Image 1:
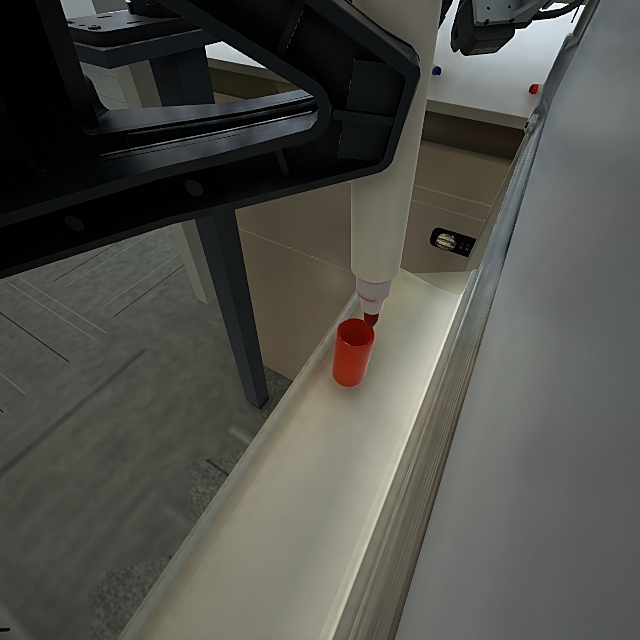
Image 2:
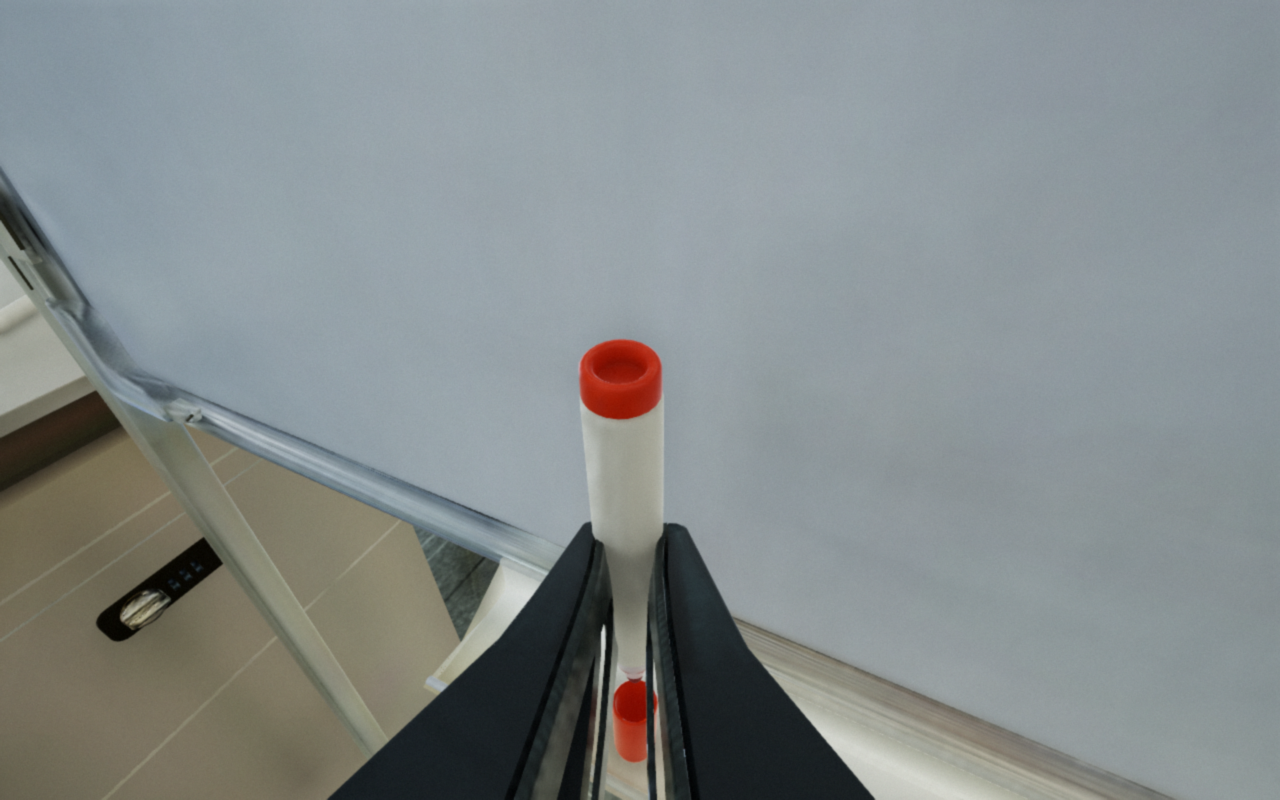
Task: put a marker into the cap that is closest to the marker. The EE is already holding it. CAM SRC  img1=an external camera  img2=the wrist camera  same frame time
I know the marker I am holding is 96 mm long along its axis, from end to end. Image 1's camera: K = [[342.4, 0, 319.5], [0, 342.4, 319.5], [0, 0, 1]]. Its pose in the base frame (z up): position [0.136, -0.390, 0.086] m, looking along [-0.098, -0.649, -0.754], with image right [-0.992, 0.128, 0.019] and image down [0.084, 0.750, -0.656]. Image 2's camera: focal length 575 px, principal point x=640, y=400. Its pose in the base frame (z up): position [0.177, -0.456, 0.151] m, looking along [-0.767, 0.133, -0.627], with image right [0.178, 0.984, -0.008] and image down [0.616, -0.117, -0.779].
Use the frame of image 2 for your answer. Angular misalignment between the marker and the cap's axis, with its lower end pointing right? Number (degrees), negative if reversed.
0.4
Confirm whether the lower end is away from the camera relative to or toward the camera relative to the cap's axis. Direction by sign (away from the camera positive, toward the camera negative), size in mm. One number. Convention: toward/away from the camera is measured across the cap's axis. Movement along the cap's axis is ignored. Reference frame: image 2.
3.6
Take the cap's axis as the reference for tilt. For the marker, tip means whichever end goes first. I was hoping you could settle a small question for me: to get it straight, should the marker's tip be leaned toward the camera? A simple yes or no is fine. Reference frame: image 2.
Yes
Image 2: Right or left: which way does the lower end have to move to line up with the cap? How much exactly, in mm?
Left, 0.2 mm
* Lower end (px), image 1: x=370, y=326
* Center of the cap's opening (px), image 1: x=355, y=332
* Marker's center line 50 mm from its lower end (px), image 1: x=387, y=120
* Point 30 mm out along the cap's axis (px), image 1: x=370, y=241
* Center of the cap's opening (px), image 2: x=634, y=701
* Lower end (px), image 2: x=634, y=679
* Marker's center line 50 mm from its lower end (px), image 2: x=629, y=566
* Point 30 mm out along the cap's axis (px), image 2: x=632, y=633
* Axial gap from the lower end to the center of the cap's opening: 3.0 mm
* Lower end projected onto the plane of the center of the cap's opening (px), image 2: x=635, y=685
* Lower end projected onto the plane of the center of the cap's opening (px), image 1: x=368, y=333
